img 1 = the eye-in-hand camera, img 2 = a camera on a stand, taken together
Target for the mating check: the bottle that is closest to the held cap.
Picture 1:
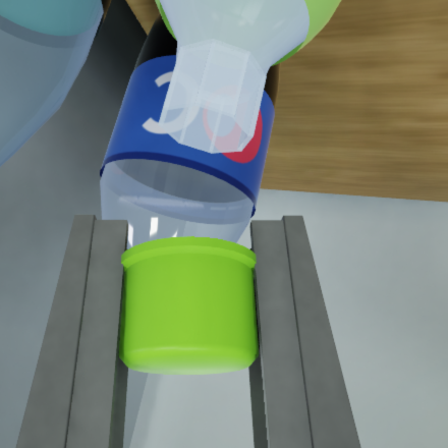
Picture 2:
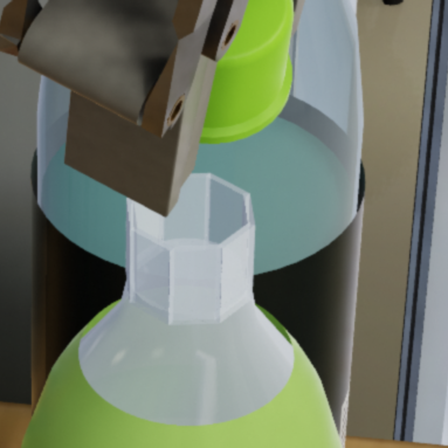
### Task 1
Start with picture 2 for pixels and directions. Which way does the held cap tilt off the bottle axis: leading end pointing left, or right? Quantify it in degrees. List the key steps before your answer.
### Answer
Leading end at [206, 74]
10 mm back along its center line: [209, 42]
If it were straight, that would be at [207, 32]
The difference has a component of 2.6 px right
At about 5.26 px/mm, that's 2.6 / 5.26 = 0.5 mm
Its rear end leans asin(0.5 / 10) = 3° that way, so its leading end points left
=> 3° left
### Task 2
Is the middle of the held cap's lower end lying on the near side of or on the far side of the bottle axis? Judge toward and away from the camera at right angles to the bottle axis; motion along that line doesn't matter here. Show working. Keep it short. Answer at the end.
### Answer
Picture 2: leading end at [206, 74], bottle at [190, 210]
Picture 1: leading end at [188, 265], bottle at [204, 130]
Let g be the gap along the axis, d the offset away from picture 2's camera, and s the offset to the right in picture 2
s ≈ 2.0 mm
In picture 2 it looks 26.2 mm out along the axis: 0.79 g + 0.62 d = 26.2
In picture 1 it looks 4.3 mm across the axis (right is positive): -0.85 d - 0.53 s = 4.3
Solving: g = 38.1 mm, d = -6.3 mm
=> near side
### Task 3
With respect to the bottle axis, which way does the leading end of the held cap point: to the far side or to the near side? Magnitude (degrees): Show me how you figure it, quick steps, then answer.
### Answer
If it were straight, the held cap would be seen about 54° from end-on
It's seen about 38° from end-on
Its rear end leans 54 - 38 = 16° to the near side, so its leading end points to the far side
=> 16° to the far side
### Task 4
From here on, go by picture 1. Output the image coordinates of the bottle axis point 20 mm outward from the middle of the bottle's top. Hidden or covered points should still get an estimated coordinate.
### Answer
[187, 197]
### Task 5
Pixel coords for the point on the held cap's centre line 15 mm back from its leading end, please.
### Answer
[188, 328]
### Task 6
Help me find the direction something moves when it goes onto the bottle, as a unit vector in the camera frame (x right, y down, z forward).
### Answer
[0.23, -0.93, 0.29]
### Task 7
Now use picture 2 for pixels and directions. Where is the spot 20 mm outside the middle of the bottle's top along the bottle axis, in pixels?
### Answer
[193, 131]
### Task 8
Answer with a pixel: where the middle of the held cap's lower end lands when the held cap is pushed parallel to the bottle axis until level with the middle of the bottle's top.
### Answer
[200, 230]
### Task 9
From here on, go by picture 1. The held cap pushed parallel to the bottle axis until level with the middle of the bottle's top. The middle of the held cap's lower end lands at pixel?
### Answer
[222, 125]
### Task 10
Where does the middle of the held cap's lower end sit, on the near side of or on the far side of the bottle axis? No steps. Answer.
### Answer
near side
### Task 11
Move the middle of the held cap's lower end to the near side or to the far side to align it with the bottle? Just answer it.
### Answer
far side
